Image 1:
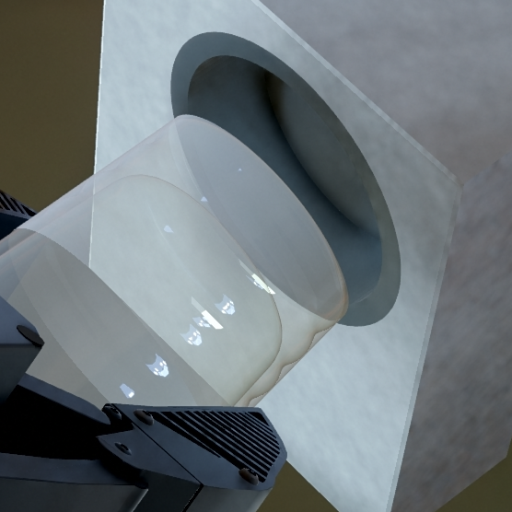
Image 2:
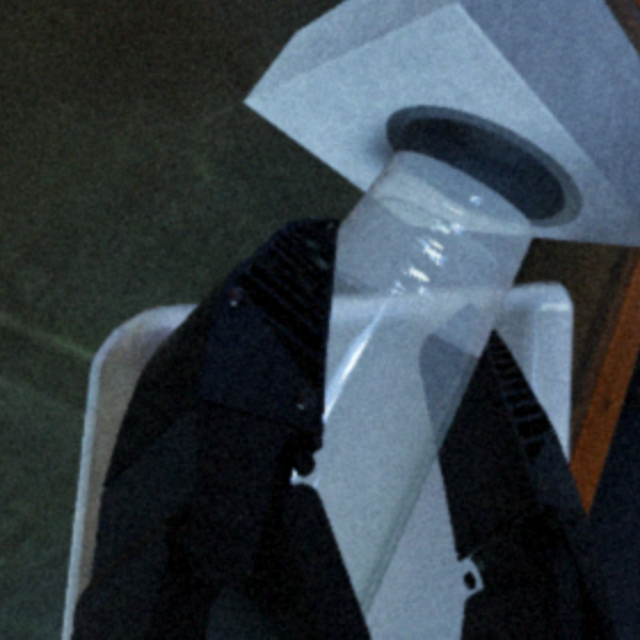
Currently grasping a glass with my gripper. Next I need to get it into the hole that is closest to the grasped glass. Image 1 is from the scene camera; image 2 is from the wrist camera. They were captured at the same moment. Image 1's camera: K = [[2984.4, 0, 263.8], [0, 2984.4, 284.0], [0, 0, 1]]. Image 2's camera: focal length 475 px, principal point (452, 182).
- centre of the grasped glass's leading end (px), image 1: (261, 215)
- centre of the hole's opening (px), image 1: (282, 181)
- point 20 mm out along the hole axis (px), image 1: (203, 235)
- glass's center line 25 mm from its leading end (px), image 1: (164, 297)
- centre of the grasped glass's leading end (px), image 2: (464, 192)
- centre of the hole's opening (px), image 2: (479, 174)
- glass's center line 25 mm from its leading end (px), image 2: (423, 263)
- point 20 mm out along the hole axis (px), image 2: (451, 230)
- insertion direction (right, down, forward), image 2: [0.42, -0.83, 0.37]
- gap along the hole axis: 6.1 mm
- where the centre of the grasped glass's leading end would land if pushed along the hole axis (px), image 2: (472, 176)
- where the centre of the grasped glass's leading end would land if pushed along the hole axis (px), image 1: (285, 199)

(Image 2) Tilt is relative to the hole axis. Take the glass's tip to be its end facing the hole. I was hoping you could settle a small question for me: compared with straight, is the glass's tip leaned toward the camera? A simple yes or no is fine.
Yes

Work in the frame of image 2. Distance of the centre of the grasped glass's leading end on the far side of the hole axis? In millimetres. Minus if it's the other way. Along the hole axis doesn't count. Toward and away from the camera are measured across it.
4.1

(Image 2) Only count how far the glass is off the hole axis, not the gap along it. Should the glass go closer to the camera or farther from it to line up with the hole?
Closer

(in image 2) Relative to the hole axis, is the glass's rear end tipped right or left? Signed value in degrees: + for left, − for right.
4.4

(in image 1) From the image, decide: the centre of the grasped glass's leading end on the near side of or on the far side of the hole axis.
far side

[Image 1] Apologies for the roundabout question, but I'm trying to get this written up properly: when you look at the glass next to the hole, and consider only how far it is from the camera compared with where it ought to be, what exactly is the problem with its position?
It's too far from the camera
